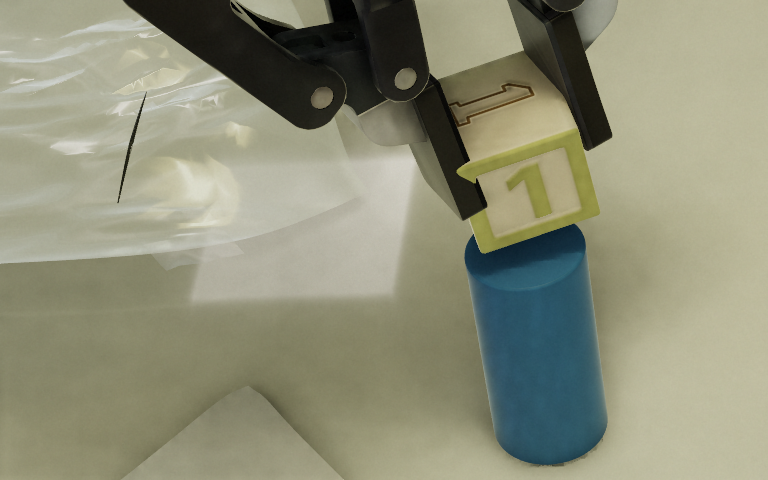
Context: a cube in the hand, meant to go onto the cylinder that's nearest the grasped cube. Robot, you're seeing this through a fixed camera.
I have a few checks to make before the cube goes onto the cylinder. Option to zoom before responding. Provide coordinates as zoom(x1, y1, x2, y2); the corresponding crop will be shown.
zoom(360, 60, 660, 360)
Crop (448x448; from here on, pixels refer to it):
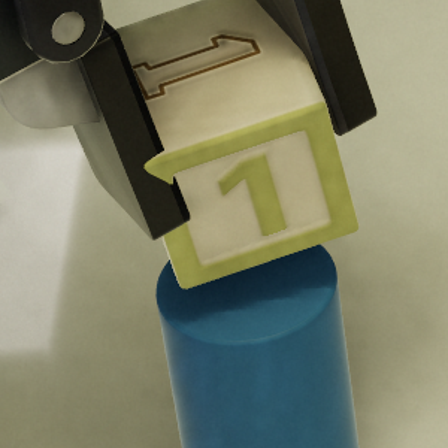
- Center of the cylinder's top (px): (245, 281)
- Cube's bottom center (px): (245, 197)
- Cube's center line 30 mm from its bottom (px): (205, 66)
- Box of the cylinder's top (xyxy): [155, 222, 336, 341]
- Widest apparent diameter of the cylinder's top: 184 px
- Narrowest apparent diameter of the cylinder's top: 118 px
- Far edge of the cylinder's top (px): (237, 222)
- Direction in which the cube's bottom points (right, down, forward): [0.24, 0.65, 0.72]
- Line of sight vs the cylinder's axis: 49°
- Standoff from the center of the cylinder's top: 10 mm
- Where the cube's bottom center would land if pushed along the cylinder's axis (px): (252, 246)
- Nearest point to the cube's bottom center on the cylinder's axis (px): (238, 231)

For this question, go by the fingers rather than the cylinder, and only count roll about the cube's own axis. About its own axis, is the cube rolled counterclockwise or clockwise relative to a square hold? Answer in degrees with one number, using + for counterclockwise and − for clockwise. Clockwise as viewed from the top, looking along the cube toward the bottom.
-14

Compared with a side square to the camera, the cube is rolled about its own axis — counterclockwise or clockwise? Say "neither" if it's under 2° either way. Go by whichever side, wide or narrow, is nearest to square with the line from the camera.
Counterclockwise

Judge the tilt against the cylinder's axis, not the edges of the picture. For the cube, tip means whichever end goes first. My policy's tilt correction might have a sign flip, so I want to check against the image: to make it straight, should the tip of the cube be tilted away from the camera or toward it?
The tip should be tilted toward the camera.

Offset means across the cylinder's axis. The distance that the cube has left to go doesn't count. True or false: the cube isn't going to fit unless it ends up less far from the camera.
True

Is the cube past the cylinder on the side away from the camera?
Yes

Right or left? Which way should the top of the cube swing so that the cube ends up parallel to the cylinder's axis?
Right

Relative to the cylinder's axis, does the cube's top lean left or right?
Left

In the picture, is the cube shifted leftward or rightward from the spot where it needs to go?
It's shifted rightward.
